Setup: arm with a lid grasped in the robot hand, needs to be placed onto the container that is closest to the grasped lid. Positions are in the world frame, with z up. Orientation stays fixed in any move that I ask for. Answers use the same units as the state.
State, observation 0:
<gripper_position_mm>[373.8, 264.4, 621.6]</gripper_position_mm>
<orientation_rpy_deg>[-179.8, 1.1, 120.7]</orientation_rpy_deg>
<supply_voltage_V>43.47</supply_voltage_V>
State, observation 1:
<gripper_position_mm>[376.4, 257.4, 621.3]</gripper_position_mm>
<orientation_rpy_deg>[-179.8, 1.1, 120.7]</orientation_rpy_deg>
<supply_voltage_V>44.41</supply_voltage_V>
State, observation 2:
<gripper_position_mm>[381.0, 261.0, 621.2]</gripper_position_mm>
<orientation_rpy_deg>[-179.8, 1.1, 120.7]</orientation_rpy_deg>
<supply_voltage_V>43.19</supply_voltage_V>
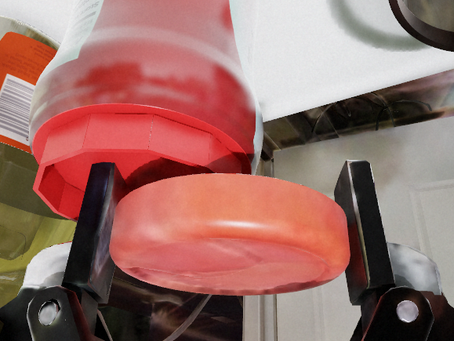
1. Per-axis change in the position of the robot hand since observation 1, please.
[4.6, 3.6, -0.1]
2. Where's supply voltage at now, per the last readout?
43.19 V
